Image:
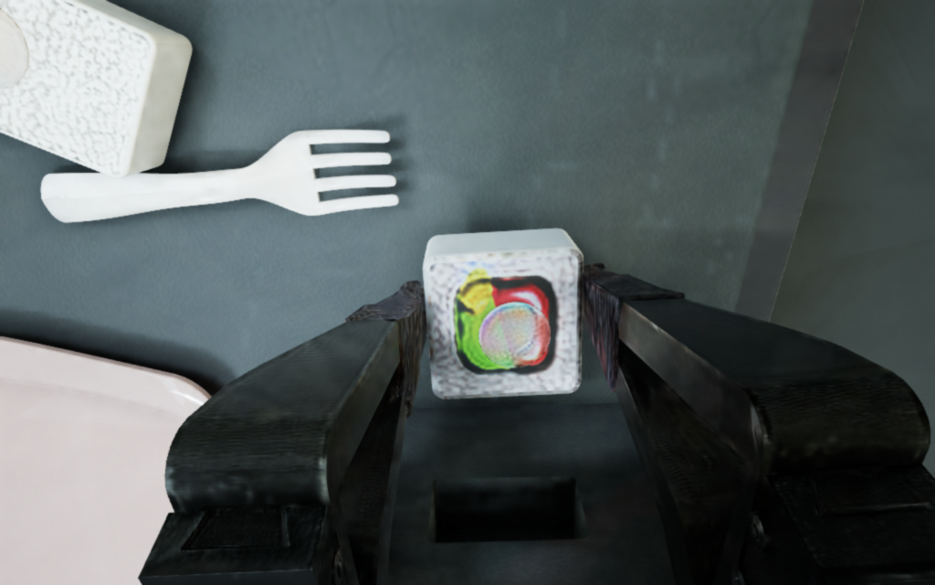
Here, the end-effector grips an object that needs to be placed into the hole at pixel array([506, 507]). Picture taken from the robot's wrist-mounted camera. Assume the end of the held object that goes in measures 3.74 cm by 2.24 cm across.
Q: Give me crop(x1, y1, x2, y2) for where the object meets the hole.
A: crop(160, 85, 660, 585)
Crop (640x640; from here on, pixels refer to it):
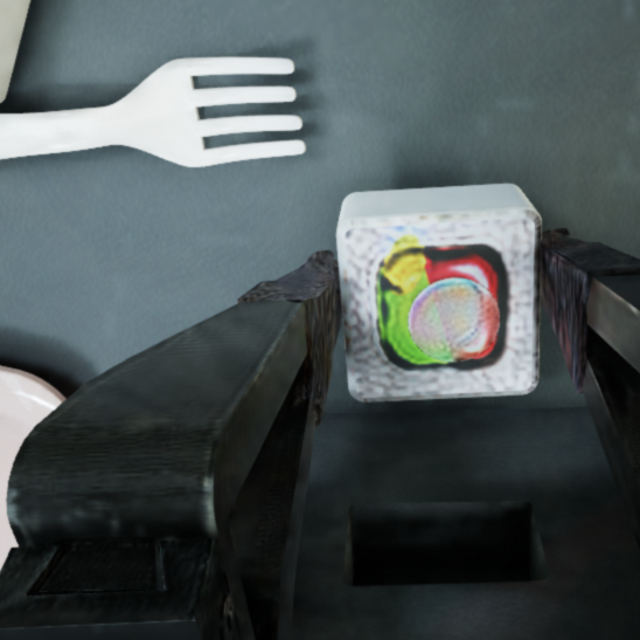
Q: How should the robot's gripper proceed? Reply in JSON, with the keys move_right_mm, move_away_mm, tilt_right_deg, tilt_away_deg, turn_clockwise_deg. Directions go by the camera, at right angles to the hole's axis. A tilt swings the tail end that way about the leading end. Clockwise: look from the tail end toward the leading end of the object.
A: {"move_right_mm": 0.1, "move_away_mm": -18.2, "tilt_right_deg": 1, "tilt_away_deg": -3, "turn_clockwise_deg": 1}
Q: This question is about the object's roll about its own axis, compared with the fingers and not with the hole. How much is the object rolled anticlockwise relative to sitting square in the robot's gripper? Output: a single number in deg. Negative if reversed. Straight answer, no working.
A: 1
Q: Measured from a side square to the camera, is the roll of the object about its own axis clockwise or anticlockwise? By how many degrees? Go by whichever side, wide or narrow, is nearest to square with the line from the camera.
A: 3 degrees anticlockwise
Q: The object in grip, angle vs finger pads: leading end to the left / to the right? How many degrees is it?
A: 1 degree left
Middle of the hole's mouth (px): (443, 540)
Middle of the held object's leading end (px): (440, 377)
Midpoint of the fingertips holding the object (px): (437, 257)
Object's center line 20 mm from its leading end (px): (438, 287)
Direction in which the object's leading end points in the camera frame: [0.04, 0.95, 0.31]
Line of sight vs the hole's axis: 50 degrees
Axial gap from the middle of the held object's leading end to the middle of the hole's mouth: 26.3 mm
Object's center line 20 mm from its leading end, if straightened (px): (439, 288)
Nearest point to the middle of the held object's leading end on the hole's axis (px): (441, 426)
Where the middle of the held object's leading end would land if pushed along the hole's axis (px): (442, 483)
